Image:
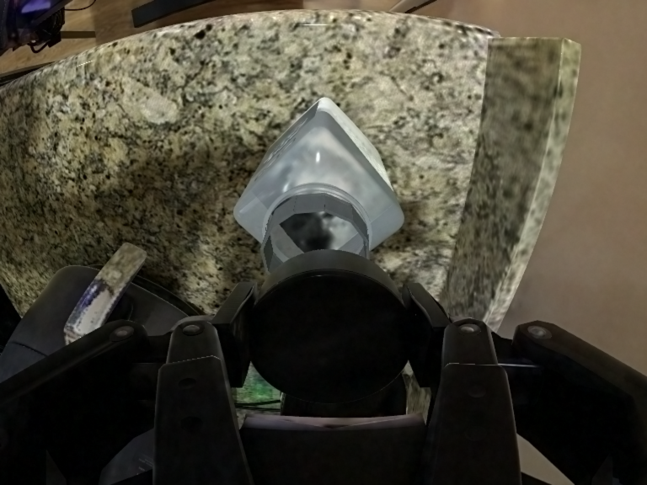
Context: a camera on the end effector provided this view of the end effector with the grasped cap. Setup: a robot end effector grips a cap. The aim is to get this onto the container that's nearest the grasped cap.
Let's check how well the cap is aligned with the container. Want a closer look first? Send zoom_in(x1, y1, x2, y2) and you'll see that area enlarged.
zoom_in(190, 100, 450, 360)
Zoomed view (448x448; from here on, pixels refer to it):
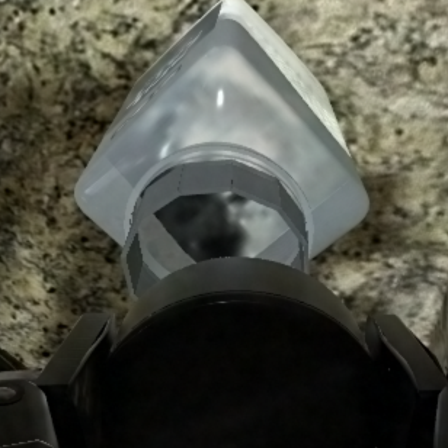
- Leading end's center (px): (240, 375)
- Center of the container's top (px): (216, 271)
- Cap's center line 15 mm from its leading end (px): (240, 418)
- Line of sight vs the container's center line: 36 degrees
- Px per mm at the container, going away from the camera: 3.1
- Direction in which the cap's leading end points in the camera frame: [0.01, -0.35, 0.94]
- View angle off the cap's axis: 34 degrees
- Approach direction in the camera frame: [0.02, -0.54, 0.84]
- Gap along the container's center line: 33.3 mm
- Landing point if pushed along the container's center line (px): (241, 282)

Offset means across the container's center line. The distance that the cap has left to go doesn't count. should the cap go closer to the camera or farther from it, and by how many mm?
closer to the camera, 3.2 mm

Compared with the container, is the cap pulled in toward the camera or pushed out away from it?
Pushed out

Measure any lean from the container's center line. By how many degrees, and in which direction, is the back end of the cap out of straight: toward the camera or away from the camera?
12°, toward the camera
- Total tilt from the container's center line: 12 degrees
